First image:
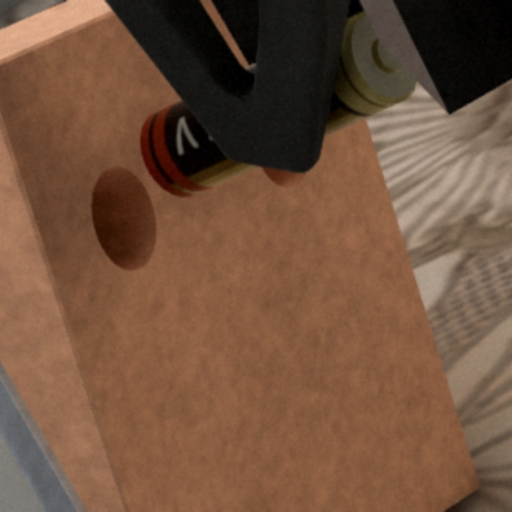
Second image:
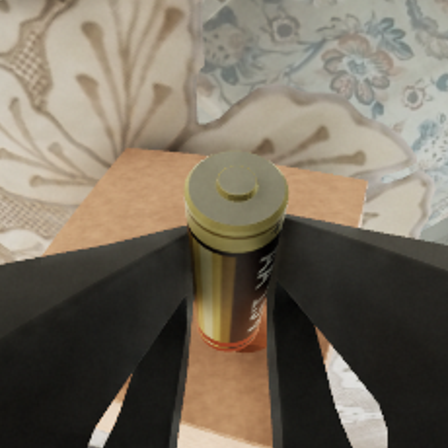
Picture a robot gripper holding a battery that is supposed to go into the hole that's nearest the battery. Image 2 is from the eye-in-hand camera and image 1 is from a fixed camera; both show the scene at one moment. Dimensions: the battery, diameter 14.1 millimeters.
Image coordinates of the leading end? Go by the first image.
(173, 154)
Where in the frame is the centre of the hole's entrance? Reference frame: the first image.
(124, 218)
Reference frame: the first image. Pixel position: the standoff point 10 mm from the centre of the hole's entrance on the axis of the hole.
(176, 207)
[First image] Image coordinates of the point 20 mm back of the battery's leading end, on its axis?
(257, 114)
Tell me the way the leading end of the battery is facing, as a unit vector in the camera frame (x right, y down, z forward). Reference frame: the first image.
[-0.65, 0.26, 0.71]
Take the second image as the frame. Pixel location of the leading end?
(227, 323)
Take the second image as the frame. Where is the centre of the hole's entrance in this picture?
(246, 326)
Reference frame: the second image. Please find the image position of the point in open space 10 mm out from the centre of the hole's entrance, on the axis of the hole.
(244, 302)
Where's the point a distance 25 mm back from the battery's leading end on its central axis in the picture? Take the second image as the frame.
(231, 270)
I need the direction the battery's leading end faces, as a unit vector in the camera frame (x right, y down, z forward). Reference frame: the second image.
[-0.04, 0.40, 0.92]
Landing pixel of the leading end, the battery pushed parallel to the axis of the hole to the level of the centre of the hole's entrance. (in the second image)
(231, 349)
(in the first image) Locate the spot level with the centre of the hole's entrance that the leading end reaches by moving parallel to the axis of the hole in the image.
(113, 168)
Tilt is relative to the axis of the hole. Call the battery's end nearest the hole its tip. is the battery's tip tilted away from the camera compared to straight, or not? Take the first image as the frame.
yes
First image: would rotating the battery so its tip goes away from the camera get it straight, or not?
no
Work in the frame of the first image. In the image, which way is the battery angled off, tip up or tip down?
Tip down
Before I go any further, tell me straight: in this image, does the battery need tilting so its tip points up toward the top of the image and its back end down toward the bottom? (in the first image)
Yes
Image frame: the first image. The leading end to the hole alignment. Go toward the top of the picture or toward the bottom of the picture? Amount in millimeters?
7.9 mm down
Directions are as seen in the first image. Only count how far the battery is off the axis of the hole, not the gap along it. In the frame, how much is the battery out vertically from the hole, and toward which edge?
7.9 mm, toward the top edge
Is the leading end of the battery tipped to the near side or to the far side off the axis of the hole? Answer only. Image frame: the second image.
far side
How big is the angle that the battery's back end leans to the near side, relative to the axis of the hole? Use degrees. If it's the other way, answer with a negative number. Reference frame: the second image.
13.3
